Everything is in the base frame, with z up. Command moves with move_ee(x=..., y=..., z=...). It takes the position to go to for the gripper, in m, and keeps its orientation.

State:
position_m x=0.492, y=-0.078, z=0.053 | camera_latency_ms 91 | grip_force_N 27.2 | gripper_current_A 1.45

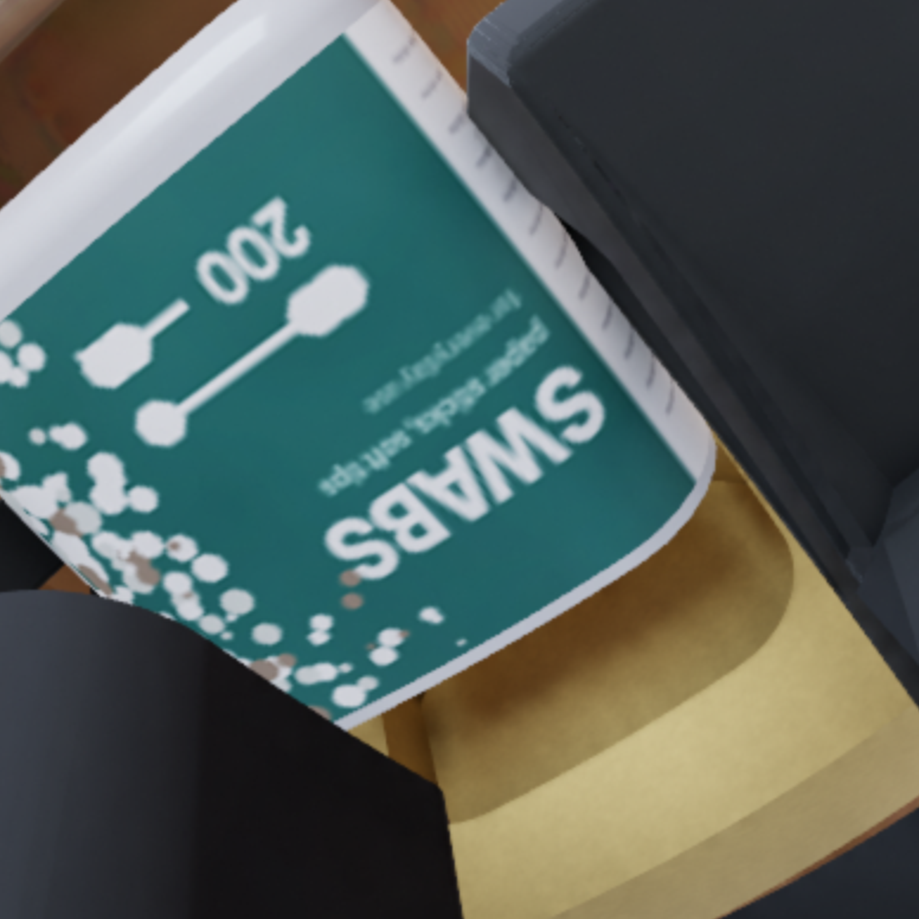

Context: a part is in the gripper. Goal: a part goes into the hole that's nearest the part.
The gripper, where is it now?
x=0.492, y=-0.078, z=0.053
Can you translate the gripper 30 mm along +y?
move_ee(x=0.492, y=-0.048, z=0.053)
